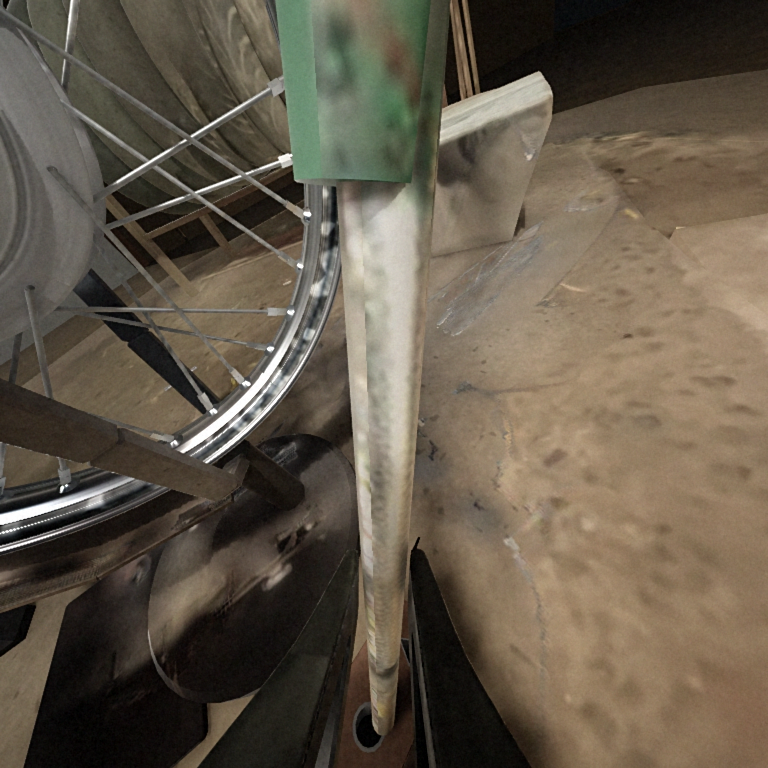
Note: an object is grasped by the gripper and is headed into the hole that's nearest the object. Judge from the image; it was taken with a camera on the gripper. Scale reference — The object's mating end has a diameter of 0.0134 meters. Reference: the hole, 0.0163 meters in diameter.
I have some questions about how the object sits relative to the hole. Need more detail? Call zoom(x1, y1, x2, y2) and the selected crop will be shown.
zoom(330, 668, 430, 768)
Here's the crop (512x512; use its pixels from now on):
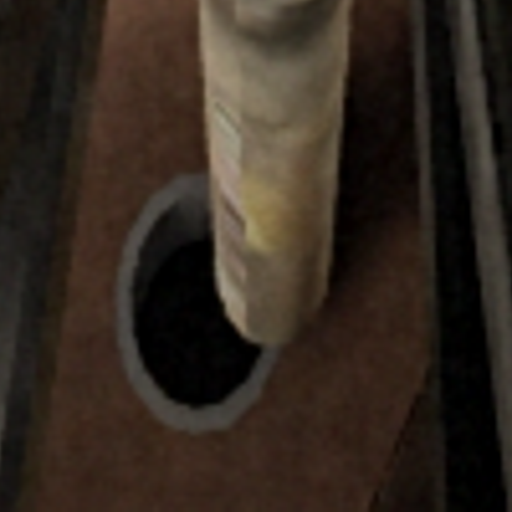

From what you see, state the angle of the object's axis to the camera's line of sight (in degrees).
10

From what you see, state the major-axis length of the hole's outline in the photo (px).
214

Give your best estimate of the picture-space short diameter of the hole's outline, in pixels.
139

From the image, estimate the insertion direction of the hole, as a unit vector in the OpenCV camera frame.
[-0.01, 0.85, 0.52]

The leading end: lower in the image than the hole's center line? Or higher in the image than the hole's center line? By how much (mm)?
2.7 mm higher

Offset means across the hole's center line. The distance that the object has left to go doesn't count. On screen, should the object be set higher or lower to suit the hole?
lower

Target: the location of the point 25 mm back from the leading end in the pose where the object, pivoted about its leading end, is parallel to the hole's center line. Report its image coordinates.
(275,201)

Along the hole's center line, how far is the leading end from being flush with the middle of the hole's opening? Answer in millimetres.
Can't tell exactly when looking along the axis: about 0 to 6 mm. A look from the side would settle it.

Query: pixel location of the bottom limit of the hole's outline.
(197,410)

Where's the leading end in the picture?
(273,258)

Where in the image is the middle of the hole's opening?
(200,296)

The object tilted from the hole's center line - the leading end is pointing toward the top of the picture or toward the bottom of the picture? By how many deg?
1 deg down

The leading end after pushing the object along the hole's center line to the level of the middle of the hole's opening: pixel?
(272,261)

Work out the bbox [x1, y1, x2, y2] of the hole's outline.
[130, 193, 270, 407]

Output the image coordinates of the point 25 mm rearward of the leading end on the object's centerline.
(274,197)

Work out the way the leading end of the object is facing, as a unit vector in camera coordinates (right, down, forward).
[-0.01, 0.86, 0.51]
